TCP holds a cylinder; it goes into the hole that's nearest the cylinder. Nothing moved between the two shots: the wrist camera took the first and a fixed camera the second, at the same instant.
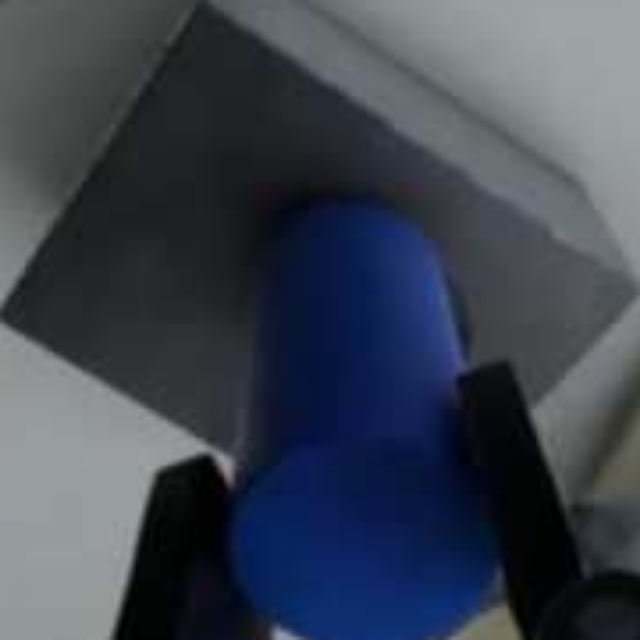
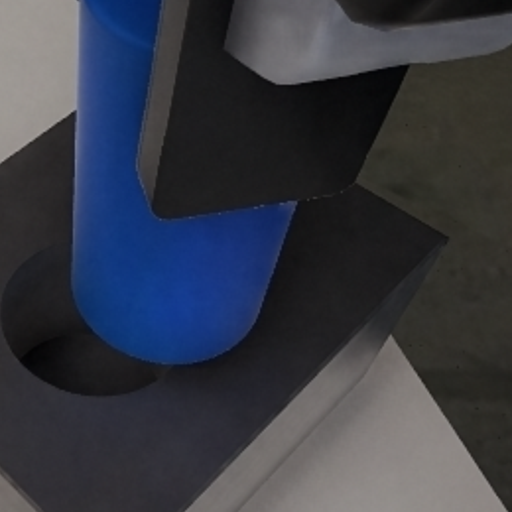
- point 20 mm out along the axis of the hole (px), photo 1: (384, 401)
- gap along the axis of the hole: 4 mm
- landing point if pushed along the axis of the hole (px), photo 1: (348, 276)
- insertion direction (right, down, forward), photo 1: [0.07, -0.37, 0.93]
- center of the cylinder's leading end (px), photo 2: (164, 284)
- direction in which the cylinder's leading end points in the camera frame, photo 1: [0.06, -0.39, 0.92]
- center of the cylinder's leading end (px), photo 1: (348, 287)
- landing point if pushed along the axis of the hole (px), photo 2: (161, 297)

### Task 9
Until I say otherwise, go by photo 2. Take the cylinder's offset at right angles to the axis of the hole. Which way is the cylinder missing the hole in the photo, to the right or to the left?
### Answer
It's missing it to the right.
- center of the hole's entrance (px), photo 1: (379, 334)
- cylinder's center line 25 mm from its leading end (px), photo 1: (352, 374)
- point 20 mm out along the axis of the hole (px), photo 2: (101, 237)
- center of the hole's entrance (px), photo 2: (93, 312)
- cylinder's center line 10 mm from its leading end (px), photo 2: (170, 247)

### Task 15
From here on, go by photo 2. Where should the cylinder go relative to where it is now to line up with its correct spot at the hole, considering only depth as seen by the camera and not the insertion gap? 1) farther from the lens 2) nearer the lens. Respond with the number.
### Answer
2

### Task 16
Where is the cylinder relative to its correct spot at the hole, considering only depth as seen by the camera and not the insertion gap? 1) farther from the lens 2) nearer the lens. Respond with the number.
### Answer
1

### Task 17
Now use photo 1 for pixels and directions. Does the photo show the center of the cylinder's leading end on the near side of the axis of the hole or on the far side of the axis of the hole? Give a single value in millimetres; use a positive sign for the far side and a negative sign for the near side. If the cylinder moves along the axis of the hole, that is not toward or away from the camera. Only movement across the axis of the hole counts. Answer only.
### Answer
-11

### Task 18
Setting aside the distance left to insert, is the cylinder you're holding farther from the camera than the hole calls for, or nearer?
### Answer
Nearer

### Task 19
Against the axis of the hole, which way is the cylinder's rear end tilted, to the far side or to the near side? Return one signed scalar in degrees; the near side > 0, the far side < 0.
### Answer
-1

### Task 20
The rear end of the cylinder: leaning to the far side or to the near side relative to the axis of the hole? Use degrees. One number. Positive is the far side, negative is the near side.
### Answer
+1
